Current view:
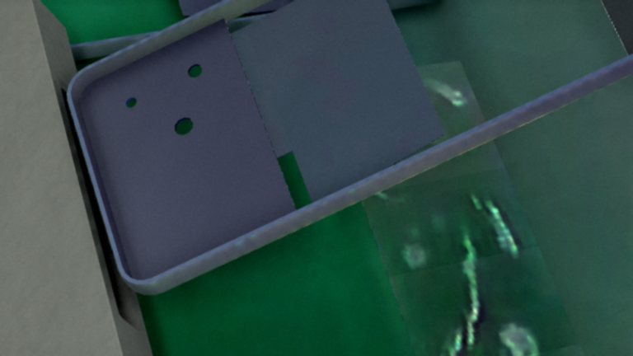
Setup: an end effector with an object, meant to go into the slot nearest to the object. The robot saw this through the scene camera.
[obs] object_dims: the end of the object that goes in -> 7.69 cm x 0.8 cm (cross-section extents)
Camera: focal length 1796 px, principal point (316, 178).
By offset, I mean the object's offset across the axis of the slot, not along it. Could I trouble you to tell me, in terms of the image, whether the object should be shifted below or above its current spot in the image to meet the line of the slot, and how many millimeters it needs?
Below, 4.6 mm
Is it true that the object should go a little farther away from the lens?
Yes
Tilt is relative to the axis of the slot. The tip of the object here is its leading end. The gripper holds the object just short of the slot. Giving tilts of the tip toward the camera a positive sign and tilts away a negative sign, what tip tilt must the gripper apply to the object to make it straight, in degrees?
-3°
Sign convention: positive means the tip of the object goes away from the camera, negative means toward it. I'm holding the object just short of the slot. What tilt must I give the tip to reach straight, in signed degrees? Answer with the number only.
3
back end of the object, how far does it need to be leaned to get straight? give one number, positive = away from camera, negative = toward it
-3°
